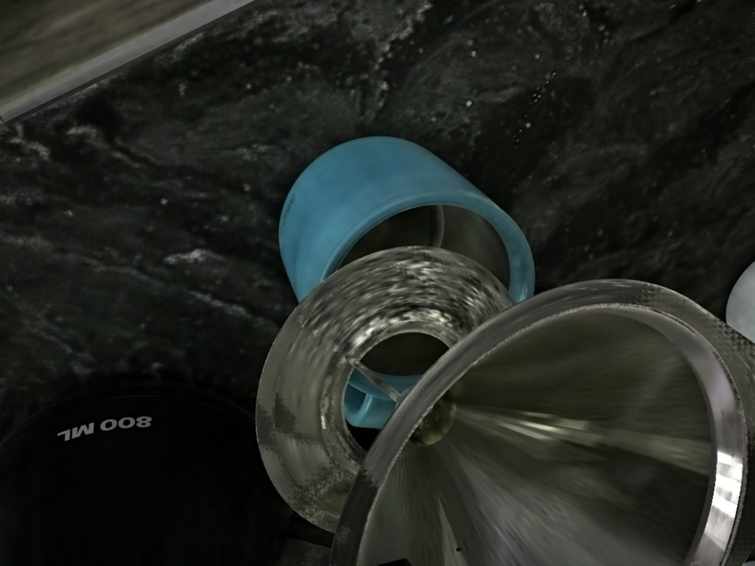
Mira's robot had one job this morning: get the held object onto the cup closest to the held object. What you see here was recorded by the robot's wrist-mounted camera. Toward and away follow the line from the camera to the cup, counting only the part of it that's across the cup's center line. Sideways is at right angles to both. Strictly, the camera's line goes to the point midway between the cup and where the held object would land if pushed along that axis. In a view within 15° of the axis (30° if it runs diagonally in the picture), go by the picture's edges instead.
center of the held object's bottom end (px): [404, 395]
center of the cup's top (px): [430, 305]
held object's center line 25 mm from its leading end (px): [442, 425]
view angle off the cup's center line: 34 degrees
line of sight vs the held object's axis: 34 degrees
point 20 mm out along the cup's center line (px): [451, 333]
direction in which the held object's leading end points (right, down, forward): [-0.41, -0.18, 0.90]
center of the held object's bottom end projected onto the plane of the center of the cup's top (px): [387, 363]
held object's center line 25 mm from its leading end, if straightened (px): [430, 444]
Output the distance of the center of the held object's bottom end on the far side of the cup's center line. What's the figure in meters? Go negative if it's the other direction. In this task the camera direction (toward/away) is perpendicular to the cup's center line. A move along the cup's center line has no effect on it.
+0.0112
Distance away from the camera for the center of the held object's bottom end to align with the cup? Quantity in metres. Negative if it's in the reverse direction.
-0.0112
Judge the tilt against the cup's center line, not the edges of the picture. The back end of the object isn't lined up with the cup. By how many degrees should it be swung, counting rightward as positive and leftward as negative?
-14°
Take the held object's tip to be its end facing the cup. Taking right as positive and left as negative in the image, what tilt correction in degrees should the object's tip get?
14°
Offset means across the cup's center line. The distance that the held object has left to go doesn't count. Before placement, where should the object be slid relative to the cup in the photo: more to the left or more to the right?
It should be slid more to the right.
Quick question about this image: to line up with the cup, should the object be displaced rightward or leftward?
It should be displaced rightward.
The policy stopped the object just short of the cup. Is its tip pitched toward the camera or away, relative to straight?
Its tip is pitched away from the camera.
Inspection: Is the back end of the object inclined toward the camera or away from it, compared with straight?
The back end is inclined 7° toward the camera.
